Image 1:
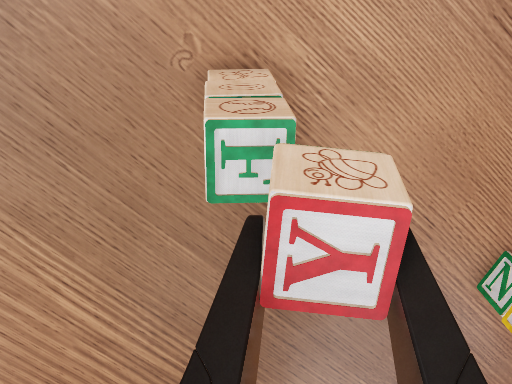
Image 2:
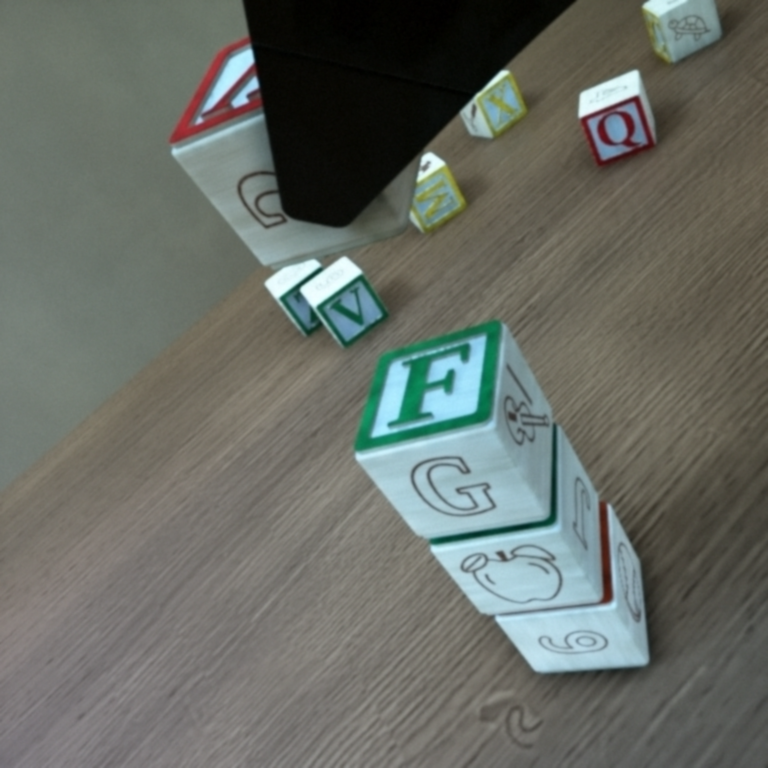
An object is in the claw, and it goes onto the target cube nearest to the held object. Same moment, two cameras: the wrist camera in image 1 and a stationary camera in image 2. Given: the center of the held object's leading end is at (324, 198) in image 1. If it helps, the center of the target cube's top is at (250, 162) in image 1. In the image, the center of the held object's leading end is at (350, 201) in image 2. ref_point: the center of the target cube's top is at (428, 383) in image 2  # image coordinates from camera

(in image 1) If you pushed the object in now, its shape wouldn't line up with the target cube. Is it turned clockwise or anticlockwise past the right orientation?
It's turned clockwise past it.
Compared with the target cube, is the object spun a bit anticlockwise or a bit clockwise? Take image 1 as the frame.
clockwise
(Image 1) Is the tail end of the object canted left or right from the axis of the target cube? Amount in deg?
left, 10°
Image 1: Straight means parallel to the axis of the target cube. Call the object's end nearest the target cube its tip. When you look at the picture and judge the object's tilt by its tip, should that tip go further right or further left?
The tip should go further left.
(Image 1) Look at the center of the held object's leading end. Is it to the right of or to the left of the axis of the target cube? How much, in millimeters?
right, 17 mm
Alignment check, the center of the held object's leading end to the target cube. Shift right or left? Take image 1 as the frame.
left
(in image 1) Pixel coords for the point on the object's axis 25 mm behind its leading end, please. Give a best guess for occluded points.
(330, 249)
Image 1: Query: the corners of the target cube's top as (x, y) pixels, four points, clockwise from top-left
(204, 119), (296, 118), (292, 202), (206, 204)
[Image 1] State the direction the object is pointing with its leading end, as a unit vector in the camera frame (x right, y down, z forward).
[0.07, -0.44, 0.89]
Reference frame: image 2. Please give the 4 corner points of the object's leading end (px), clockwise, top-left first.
(305, 175), (428, 131), (406, 233), (269, 273)
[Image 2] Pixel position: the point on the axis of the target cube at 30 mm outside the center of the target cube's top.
(351, 265)
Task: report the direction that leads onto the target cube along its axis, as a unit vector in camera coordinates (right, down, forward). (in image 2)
[0.48, 0.69, 0.54]
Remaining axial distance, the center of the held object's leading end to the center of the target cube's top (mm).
34 mm
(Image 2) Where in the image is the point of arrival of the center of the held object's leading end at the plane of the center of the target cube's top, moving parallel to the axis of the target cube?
(430, 331)
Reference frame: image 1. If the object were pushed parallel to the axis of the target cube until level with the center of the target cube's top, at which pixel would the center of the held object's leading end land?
(302, 155)
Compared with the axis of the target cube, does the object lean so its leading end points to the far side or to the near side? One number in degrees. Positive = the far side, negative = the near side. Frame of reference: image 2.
10
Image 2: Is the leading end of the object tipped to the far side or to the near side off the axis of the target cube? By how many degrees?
far side, 10°
